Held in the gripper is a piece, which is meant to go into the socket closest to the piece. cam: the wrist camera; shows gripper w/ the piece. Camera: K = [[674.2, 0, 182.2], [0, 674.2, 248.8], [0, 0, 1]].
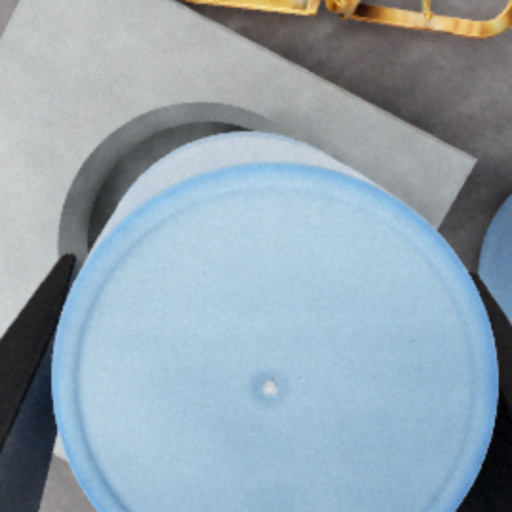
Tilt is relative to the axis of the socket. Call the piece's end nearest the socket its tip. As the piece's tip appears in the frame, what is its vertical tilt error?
Tip tilted up
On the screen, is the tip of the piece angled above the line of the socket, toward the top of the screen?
Yes
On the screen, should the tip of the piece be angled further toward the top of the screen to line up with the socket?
No
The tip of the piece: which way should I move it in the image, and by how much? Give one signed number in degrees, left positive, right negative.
-2°
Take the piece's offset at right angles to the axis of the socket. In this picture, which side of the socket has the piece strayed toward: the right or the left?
It has strayed toward the right.
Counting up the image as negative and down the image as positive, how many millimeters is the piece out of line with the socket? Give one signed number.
+9.5 mm
